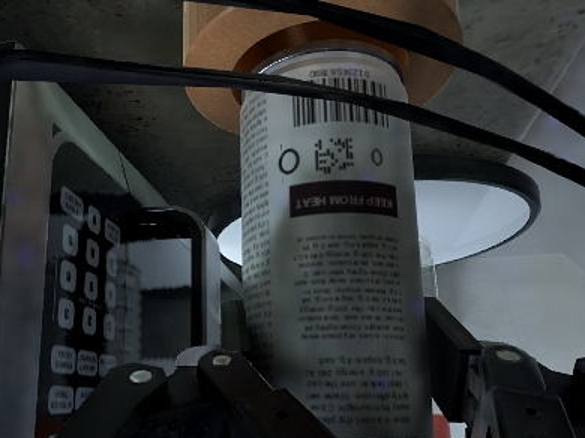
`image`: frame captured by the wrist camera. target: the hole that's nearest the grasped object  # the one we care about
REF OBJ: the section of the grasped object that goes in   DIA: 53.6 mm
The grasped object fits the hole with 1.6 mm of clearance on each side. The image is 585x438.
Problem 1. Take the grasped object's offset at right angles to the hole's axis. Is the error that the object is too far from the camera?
Yes
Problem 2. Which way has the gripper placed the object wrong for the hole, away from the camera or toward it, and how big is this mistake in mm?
Away from the camera, 3.1 mm.
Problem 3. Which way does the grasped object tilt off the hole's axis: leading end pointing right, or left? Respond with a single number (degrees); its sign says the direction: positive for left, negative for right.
-1
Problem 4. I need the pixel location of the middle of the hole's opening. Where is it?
(317, 81)
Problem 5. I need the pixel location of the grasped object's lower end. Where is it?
(320, 90)
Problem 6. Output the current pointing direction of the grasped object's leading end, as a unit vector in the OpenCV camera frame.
[0.00, -0.98, 0.19]
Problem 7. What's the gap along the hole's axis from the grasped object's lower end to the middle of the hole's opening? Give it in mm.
1.6 mm
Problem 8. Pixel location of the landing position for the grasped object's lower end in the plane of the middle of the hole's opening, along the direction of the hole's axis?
(320, 86)
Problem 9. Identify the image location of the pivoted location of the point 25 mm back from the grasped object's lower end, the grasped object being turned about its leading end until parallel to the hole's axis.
(324, 159)
